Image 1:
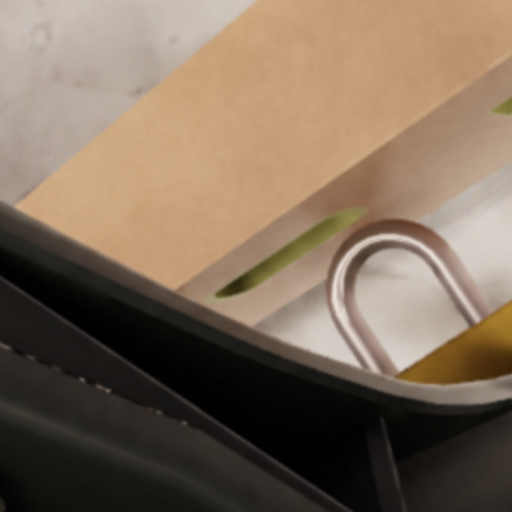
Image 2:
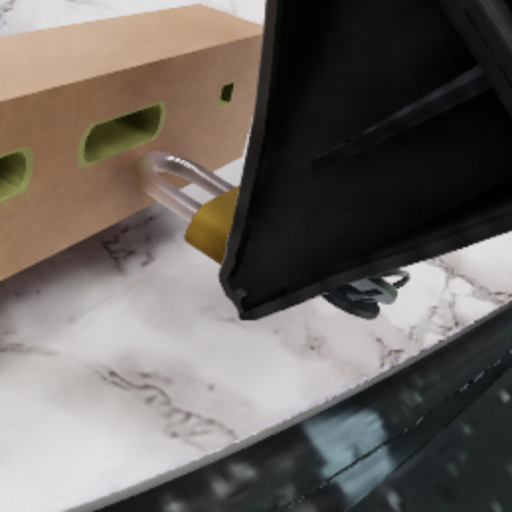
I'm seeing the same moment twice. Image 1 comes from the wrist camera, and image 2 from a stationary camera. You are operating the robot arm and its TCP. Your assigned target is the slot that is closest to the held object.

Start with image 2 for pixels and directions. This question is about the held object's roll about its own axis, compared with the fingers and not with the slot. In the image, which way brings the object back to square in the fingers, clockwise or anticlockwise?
anticlockwise
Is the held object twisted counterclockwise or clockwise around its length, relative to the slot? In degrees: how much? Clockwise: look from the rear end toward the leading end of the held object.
8 deg clockwise
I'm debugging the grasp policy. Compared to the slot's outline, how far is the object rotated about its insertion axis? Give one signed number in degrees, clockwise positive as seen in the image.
8°
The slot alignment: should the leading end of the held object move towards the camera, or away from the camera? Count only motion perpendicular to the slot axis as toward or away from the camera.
Towards
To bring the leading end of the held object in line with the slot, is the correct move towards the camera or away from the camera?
Towards
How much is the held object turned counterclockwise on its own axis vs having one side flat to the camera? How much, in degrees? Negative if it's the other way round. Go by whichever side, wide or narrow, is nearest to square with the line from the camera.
24
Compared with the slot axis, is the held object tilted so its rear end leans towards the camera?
No
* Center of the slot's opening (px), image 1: (284, 257)
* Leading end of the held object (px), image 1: (355, 230)
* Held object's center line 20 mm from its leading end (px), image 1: (420, 329)
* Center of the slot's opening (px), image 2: (124, 132)
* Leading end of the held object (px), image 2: (141, 156)
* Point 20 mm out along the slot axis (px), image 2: (193, 165)
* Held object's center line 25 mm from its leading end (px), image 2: (222, 209)
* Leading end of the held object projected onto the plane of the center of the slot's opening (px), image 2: (140, 156)
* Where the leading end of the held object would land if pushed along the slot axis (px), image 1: (354, 229)
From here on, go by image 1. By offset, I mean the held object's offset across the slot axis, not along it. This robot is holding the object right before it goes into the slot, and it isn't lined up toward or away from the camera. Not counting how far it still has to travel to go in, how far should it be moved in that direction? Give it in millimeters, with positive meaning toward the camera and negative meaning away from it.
+2.5 mm
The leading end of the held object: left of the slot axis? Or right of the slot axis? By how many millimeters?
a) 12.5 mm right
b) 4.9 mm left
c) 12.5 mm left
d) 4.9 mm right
a
